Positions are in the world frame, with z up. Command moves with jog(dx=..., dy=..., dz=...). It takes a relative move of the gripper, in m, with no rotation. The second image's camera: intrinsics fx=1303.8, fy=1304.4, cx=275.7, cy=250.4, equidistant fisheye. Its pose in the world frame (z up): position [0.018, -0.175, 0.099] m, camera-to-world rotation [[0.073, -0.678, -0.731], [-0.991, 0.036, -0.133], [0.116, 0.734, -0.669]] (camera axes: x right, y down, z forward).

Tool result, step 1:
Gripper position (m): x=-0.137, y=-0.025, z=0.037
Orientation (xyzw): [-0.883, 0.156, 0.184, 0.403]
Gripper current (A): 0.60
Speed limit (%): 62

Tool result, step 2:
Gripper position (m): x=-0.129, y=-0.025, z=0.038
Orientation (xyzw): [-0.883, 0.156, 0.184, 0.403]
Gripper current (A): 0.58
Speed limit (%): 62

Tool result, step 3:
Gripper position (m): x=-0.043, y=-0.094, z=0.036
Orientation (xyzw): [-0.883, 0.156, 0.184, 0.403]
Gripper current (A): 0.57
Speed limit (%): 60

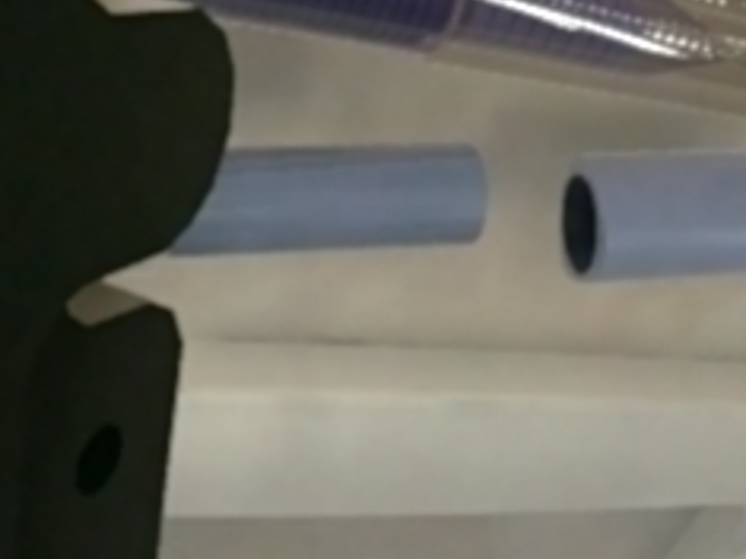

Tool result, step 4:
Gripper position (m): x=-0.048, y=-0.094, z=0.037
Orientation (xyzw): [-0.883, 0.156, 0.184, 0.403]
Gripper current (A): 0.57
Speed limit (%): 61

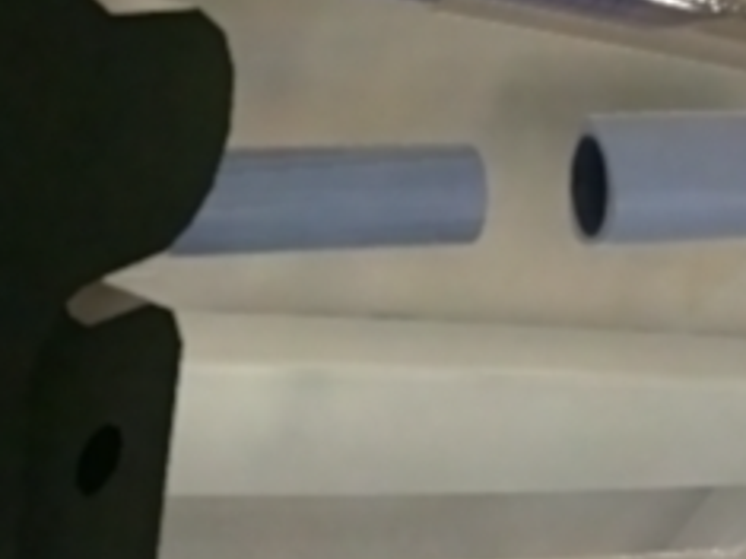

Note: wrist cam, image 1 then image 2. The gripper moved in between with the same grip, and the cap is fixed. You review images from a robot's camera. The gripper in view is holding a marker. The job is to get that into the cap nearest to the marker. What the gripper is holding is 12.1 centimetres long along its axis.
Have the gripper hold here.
jog(dx=0.000, dy=0.000, dz=0.000)
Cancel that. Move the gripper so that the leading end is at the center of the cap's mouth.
jog(dx=-0.003, dy=-0.014, dz=-0.004)
